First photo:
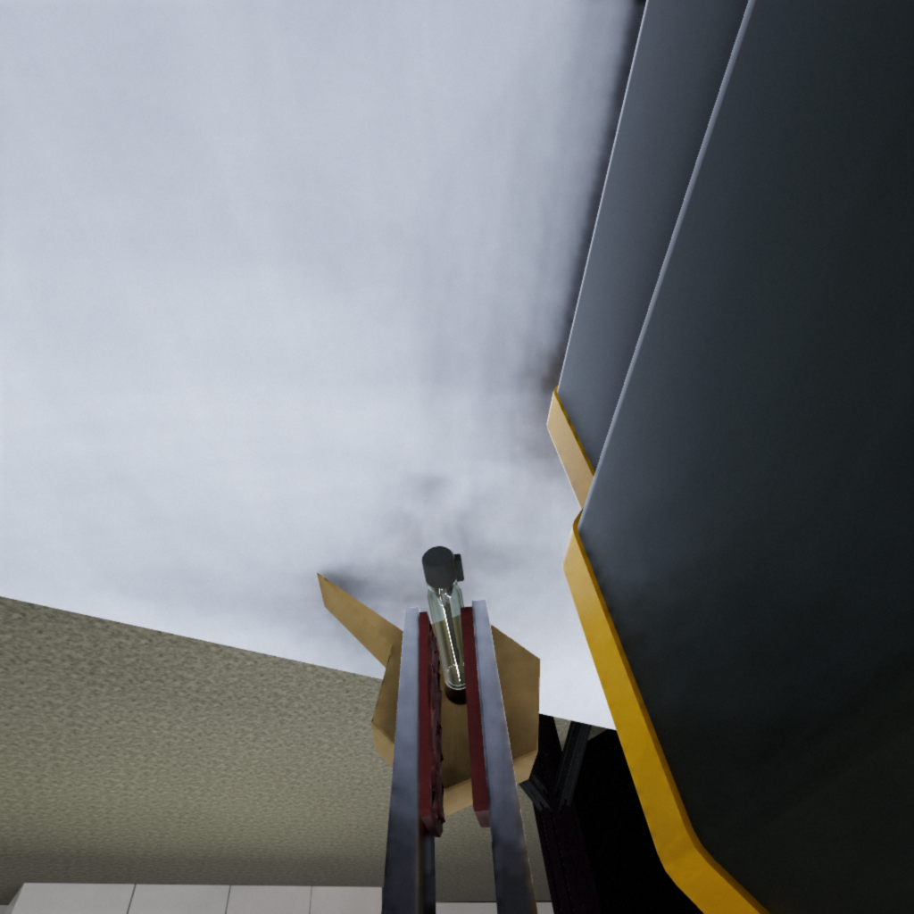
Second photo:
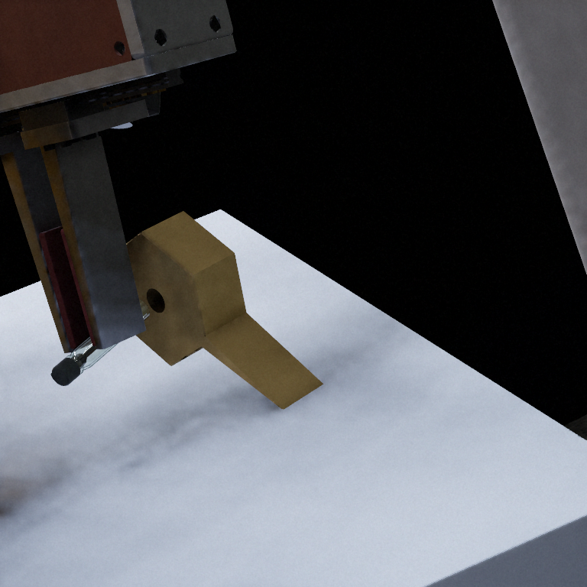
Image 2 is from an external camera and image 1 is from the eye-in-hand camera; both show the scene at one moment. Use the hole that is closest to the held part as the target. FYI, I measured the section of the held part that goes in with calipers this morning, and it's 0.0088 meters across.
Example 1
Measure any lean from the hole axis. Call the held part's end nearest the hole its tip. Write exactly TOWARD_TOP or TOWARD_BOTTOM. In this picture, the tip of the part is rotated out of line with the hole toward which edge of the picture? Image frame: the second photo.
TOWARD_TOP
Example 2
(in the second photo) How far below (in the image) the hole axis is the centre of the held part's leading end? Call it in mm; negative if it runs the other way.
0
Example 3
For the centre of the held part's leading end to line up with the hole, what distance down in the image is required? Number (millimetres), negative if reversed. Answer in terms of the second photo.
0
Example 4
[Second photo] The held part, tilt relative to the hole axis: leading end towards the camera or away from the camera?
Away
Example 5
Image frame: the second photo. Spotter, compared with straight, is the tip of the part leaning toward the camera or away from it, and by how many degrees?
Away from the camera, 5.6°
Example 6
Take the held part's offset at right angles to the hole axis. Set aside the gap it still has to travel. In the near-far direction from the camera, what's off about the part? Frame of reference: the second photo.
It's too near the camera.
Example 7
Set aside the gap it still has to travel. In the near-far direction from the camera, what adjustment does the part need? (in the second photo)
Move it farther from the camera.
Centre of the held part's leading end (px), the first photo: (459, 676)
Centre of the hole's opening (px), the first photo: (460, 688)
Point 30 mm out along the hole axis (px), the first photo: (464, 634)
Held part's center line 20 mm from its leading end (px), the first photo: (451, 631)
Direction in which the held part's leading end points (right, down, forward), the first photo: [0.11, 0.84, 0.53]
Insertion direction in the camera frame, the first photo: [-0.03, 0.77, 0.64]
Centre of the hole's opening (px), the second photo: (155, 300)
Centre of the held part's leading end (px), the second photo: (140, 308)
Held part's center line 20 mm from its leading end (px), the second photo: (107, 336)
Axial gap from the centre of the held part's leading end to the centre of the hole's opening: 8 mm
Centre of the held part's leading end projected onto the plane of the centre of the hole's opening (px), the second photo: (156, 299)
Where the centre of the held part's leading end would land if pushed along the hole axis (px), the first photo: (458, 689)
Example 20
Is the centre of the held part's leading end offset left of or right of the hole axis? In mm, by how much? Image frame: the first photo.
1 mm left
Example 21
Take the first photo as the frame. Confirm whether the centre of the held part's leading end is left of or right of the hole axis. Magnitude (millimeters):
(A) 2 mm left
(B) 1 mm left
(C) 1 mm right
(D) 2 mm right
B
